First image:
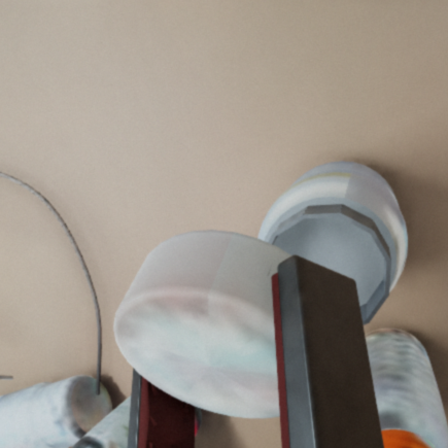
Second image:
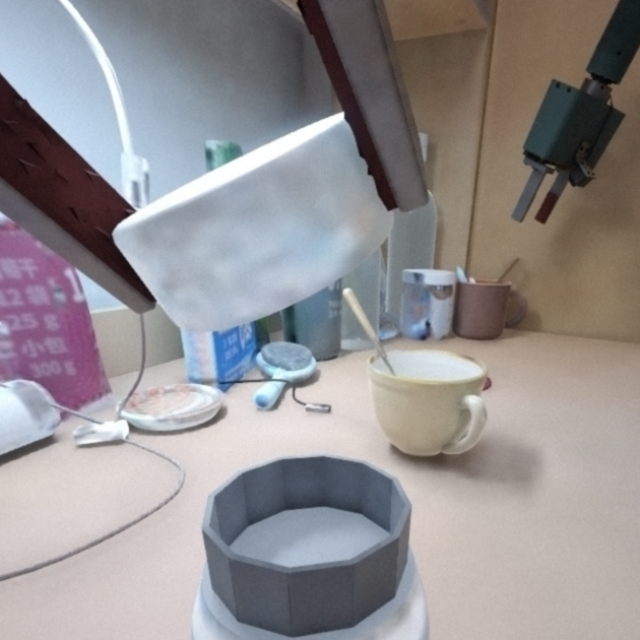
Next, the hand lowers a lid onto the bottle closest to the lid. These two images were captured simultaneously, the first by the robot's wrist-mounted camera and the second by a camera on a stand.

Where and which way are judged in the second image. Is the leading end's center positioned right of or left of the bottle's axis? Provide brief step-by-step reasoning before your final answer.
Leading end at (283, 267), bottle at (309, 500)
Gap along the axis ≈ 47.1 mm
Pushed straight on, it lands at (294, 458)
Its miss has a component of 12.9 px left
Scale that way ≈ 4.17 px/mm
Offset = 12.9 / 4.17 = 3.1 mm
Answer: left
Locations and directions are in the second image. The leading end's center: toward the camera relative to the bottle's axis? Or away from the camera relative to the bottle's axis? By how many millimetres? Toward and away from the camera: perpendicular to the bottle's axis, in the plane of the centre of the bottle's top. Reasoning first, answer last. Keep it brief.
The second image: leading end at (283, 267), bottle at (309, 500)
The first image: leading end at (233, 304), bottle at (321, 278)
Let g be the gap along the axis, d the offset away from the second image's camera, and s the offset to the right in the second image
s ≈ -3.1 mm
In the second image it looks 50.5 mm out along the axis: 0.83 g + 0.55 d + 0.01 s = 50.5
In the first image it looks -20.3 mm across the axis (right is positive): -0.95 d + 0.33 s = -20.3
Solving: g = 47.4 mm, d = 20.3 mm
Answer: away, 20.3 mm
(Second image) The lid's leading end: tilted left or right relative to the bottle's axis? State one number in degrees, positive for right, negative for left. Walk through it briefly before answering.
Leading end at (283, 267)
10 mm back along its center line: (259, 220)
If it were straight, that would be at (280, 215)
The difference has a component of 21.0 px left
At about 5.01 px/mm, that's 21.0 / 5.01 = 4.2 mm
Its tail end leans asin(4.2 / 10) = 25° that way, so its leading end points right
Answer: 25
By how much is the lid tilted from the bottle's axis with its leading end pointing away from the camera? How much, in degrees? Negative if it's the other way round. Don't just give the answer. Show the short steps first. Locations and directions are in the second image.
If it were straight, the lid would be seen about 86° from end-on
It's seen about 76° from end-on
Its tail end leans 86 - 76 = 10° toward the camera, so its leading end points away from the camera
Answer: 10
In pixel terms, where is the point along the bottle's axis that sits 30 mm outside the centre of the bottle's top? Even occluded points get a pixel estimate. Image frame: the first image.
(312, 311)
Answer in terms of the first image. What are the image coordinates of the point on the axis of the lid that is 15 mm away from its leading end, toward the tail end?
(216, 349)
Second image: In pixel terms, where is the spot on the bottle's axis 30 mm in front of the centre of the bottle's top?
(303, 370)
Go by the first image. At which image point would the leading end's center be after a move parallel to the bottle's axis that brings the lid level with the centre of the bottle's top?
(266, 255)
